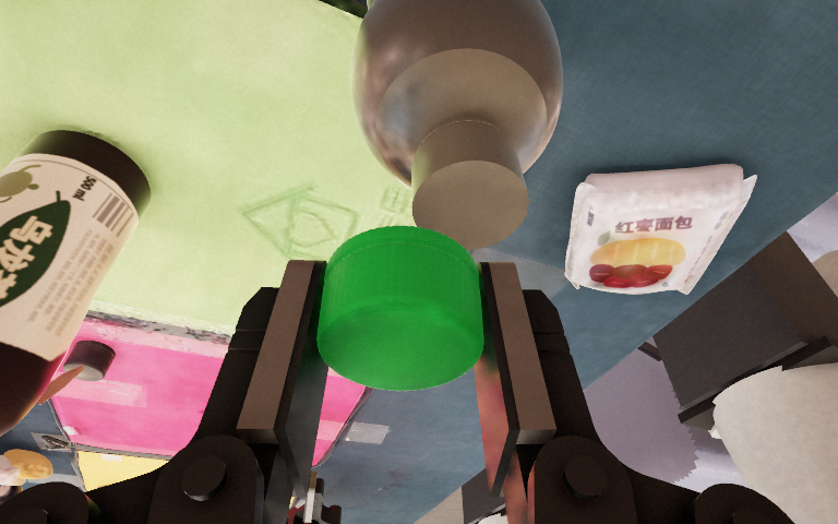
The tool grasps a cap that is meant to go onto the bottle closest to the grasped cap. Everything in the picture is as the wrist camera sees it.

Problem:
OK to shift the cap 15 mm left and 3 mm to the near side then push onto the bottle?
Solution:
No. That move goes the wrong way. Move the cap 15 mm right and 3 mm to the near side. Then slide it straight on.
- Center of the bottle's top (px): (469, 209)
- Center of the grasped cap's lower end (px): (402, 279)
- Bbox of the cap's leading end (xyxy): [325, 223, 478, 323]
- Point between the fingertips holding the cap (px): (402, 315)
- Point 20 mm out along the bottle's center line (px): (478, 277)
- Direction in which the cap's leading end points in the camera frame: [0.00, -0.73, 0.68]
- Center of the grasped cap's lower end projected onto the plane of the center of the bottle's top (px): (403, 222)
